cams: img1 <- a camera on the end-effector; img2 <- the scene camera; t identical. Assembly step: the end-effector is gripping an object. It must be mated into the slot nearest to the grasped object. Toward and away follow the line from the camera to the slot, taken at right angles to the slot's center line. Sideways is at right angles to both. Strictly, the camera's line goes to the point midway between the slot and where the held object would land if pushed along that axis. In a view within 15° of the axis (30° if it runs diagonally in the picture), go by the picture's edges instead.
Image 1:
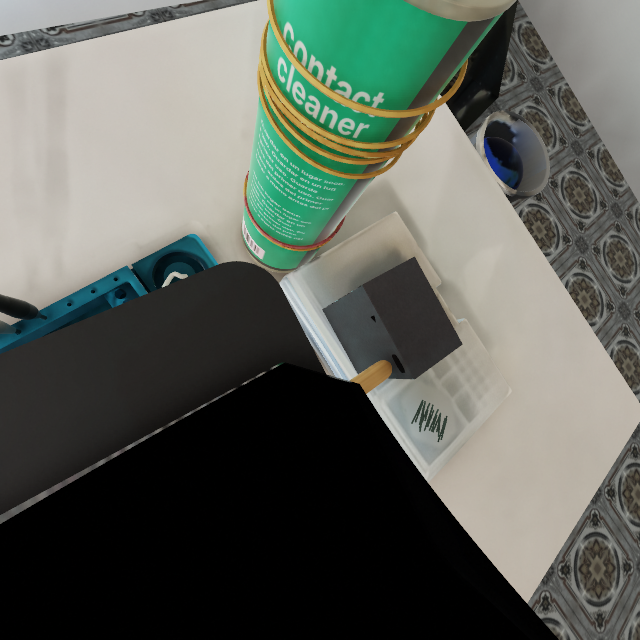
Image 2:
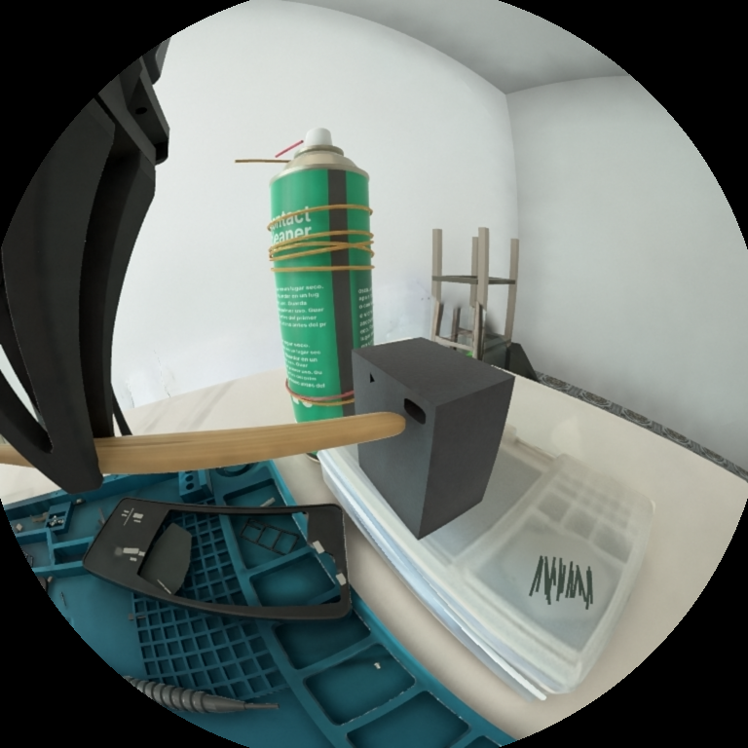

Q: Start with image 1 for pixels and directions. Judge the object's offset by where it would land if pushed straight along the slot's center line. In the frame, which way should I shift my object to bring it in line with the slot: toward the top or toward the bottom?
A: bottom

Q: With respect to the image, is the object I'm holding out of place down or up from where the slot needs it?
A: up

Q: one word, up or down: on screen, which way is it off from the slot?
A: up

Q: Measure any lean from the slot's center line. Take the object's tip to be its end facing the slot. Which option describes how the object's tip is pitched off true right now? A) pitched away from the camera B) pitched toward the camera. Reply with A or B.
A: A

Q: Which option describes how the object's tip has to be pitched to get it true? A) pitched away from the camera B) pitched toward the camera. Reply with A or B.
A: B

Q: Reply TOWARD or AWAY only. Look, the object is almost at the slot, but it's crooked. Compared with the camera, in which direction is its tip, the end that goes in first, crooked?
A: AWAY

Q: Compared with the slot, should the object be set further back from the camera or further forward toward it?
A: Further forward

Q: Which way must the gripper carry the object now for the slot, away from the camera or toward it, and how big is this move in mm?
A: Toward the camera, 2.7 mm.
